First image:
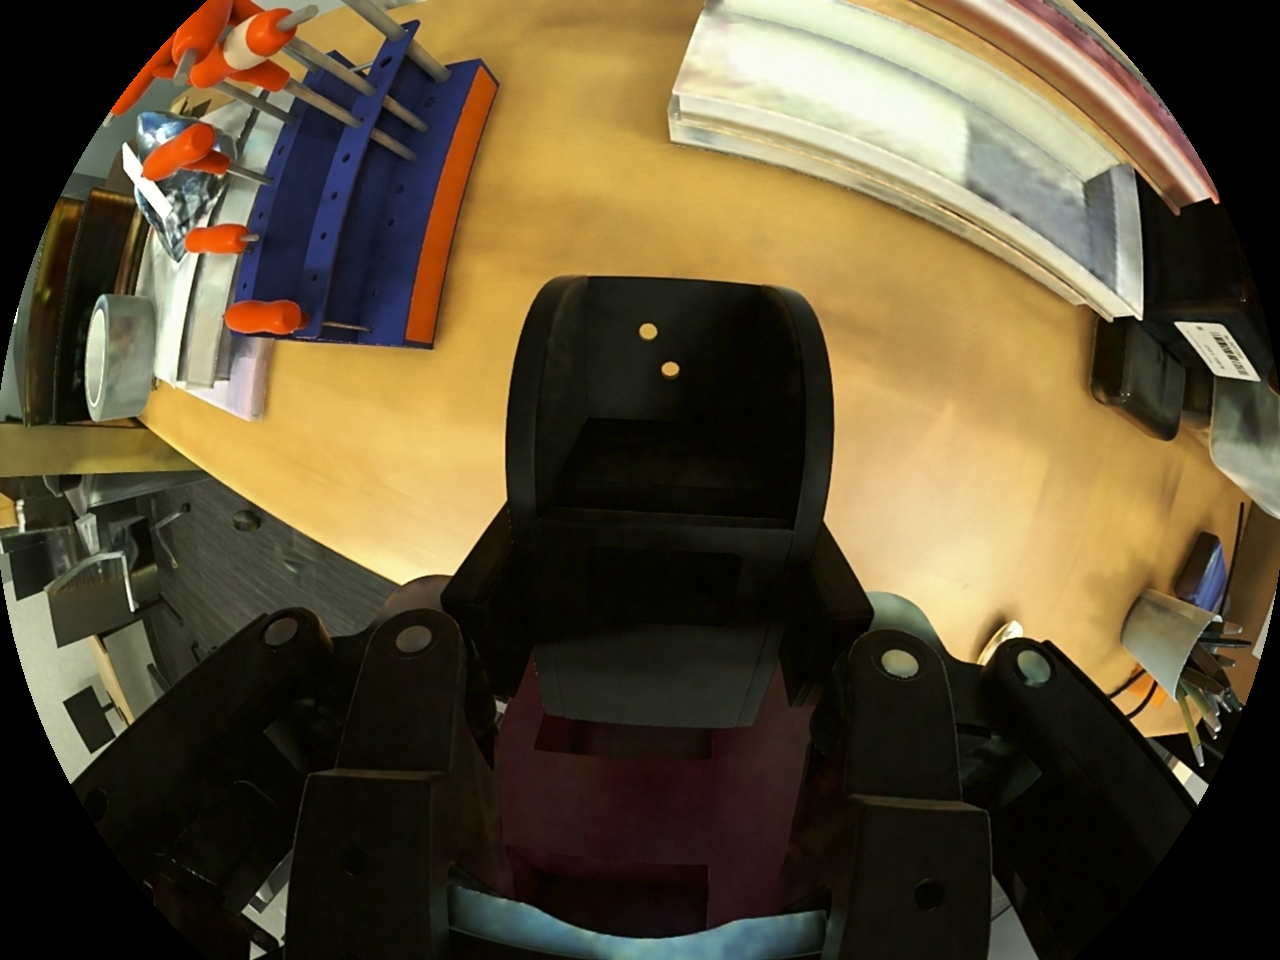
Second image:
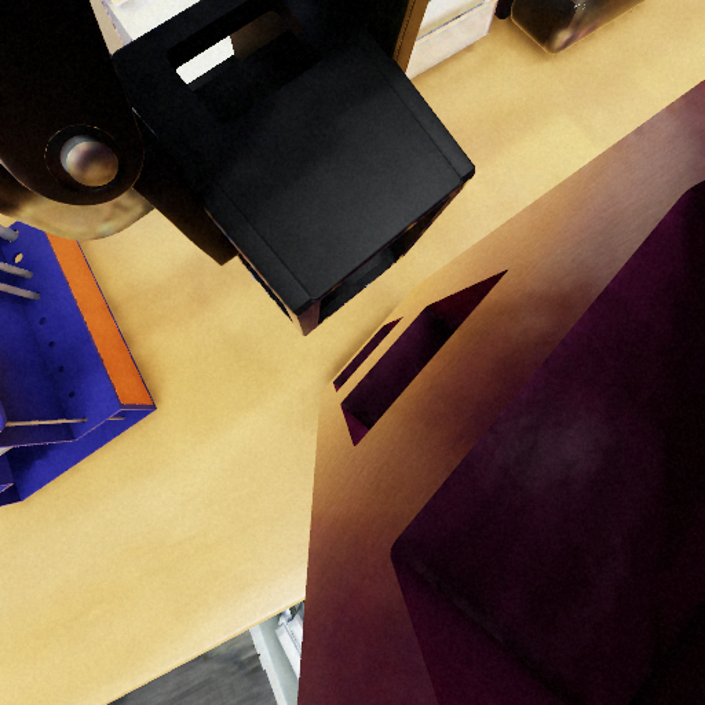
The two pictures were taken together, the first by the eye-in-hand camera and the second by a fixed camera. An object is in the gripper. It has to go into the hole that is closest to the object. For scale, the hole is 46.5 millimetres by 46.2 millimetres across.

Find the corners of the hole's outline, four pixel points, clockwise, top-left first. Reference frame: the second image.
[426, 306], [510, 268], [354, 448], [339, 403]
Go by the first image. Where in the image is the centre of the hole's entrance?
[630, 687]
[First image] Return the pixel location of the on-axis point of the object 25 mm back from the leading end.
[659, 571]
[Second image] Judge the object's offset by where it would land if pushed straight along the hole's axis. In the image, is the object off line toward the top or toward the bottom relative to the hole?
Toward the top
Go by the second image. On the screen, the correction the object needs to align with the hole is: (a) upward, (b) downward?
(b) downward
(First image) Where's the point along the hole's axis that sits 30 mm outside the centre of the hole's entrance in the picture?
[614, 613]
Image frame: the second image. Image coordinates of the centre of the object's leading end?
[369, 275]
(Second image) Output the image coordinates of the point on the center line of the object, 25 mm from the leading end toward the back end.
[306, 198]
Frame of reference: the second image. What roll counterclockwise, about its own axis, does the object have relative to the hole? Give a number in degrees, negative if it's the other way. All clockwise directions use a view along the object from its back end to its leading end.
+2
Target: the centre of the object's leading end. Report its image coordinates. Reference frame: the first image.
[653, 649]
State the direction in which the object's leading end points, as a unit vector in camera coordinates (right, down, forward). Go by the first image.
[-0.03, 0.89, 0.46]
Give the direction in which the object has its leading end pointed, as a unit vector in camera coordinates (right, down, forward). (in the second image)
[0.64, 0.77, 0.06]
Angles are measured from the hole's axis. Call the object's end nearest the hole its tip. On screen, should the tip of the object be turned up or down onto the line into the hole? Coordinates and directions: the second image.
up
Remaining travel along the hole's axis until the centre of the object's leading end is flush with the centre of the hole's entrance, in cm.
2.05 cm
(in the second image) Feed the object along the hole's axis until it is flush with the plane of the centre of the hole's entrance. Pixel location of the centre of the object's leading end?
[426, 329]
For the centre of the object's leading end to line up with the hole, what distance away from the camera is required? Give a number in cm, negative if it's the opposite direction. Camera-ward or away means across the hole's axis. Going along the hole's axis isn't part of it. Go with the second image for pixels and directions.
+0.09
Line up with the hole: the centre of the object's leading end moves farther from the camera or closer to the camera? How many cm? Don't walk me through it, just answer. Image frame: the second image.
0.09 cm farther
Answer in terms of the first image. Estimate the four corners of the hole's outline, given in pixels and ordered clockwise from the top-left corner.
[569, 628], [711, 628], [712, 759], [532, 749]
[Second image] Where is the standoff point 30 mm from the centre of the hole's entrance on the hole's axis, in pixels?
[318, 278]
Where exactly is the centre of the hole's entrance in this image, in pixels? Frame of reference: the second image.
[401, 354]
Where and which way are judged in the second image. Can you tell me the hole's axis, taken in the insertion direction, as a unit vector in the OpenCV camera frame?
[0.74, 0.67, 0.07]
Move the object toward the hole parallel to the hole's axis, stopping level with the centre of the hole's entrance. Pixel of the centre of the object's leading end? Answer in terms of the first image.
[660, 696]
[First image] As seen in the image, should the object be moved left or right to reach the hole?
Left
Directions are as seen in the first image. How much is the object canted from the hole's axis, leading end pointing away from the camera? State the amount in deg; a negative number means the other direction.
+2
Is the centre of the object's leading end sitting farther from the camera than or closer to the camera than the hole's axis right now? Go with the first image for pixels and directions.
closer
